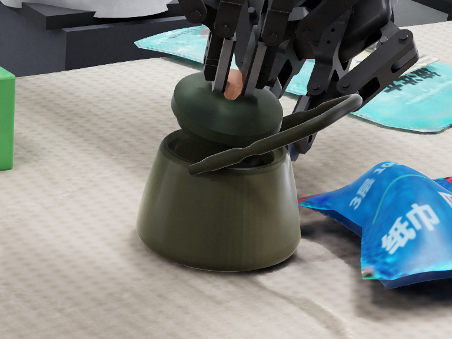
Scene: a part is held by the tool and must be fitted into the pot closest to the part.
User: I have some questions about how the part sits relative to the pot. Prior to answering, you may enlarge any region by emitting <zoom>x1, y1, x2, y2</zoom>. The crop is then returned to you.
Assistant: <zoom>100, 0, 320, 220</zoom>
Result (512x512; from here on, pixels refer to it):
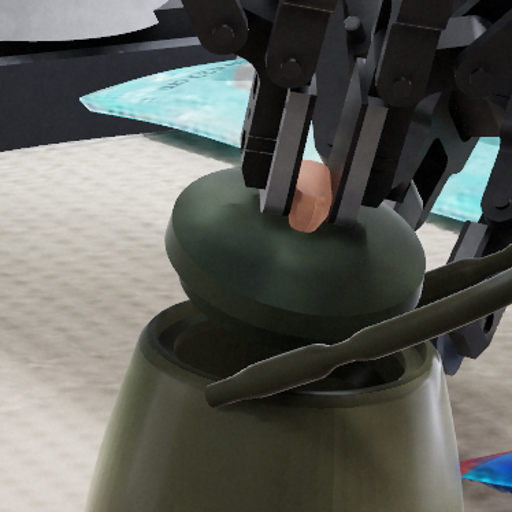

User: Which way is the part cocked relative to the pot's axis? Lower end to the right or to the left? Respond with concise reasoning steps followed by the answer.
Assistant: Lower end at [286, 287]
30 mm back along its center line: [312, 189]
If it were straight, that would be at [296, 174]
The difference has a component of 17.0 px to the right
At about 4.02 px/mm, that's 17.0 / 4.02 = 4.2 mm
Its upper end leans asin(4.2 / 30) = 8° that way, so its lower end points to the left
Answer: Left

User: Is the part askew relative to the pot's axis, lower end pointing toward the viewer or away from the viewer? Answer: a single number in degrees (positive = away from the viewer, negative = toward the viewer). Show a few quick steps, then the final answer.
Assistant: If it were straight, the part would be seen about 70° from end-on
It's seen about 57° from end-on
Its upper end leans 70 - 57 = 13° toward the viewer, so its lower end points away from the viewer
Answer: 13
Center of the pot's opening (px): [291, 340]
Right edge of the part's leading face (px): [395, 309]
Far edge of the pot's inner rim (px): [295, 294]
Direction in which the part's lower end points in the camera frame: [-0.21, 0.79, 0.57]
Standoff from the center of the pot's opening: 12.9 mm
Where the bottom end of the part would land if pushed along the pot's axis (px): [282, 334]
